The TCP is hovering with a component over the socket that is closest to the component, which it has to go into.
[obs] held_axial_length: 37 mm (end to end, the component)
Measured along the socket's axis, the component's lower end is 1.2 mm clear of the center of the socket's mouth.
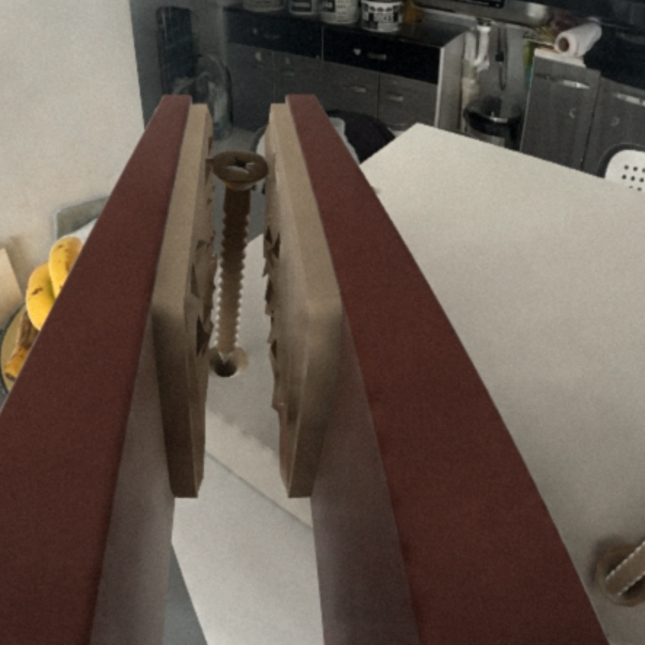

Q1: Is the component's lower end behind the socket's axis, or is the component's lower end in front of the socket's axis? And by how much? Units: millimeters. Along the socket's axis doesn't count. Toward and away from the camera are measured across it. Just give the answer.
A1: In front, 2 mm

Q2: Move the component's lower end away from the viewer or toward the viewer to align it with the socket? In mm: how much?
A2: Away, 2 mm

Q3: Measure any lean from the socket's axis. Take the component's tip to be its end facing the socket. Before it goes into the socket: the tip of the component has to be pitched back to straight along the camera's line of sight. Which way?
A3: Toward the lens

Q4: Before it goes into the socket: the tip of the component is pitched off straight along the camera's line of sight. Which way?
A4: Away from the lens

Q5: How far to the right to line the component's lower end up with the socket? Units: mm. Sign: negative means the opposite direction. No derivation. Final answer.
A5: 0

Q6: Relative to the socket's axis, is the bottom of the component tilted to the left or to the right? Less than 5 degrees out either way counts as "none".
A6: Left
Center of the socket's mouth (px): (224, 360)
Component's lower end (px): (224, 364)
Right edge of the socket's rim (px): (245, 359)
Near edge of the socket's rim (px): (226, 375)
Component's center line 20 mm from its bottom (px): (232, 269)
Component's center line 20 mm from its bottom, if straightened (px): (216, 267)
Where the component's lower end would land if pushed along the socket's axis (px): (224, 369)
